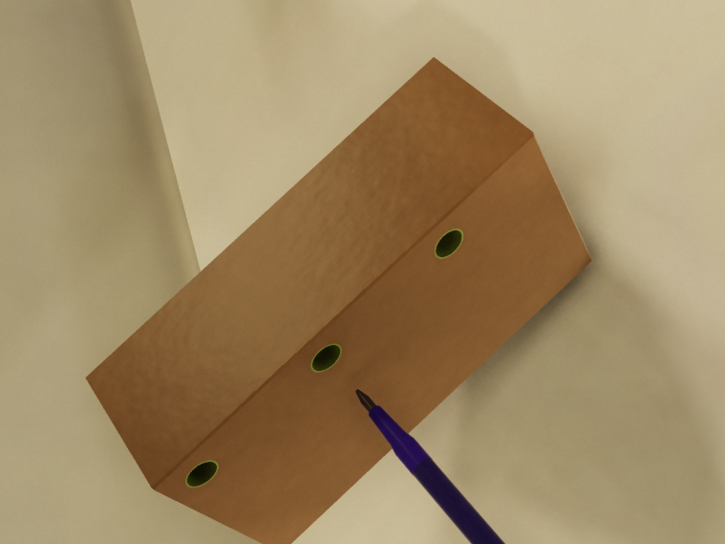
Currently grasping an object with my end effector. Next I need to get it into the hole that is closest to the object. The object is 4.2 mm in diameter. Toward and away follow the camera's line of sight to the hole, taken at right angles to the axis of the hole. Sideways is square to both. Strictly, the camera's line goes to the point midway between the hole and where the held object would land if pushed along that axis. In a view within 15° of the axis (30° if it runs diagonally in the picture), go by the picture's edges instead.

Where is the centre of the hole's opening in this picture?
(326, 358)
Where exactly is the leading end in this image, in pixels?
(357, 390)
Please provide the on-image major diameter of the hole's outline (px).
33
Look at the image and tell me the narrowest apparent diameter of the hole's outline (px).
18
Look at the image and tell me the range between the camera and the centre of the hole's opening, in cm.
17.6 cm
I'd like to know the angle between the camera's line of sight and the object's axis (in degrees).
58
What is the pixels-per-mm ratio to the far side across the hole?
3.2
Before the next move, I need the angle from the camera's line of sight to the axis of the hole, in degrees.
56
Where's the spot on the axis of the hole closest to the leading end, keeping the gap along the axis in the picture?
(337, 370)
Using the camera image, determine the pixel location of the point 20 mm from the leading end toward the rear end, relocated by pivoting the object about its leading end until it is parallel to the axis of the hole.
(424, 470)
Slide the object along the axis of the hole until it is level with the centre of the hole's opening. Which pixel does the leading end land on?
(346, 378)
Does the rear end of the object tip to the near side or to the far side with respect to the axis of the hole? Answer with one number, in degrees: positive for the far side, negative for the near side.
-1
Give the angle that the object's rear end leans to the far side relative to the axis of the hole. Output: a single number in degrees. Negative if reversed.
-1
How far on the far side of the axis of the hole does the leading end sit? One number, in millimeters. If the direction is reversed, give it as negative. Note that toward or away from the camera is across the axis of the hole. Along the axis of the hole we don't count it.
9
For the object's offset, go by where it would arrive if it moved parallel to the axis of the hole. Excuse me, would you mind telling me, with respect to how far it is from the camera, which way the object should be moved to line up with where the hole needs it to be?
Nearer the camera
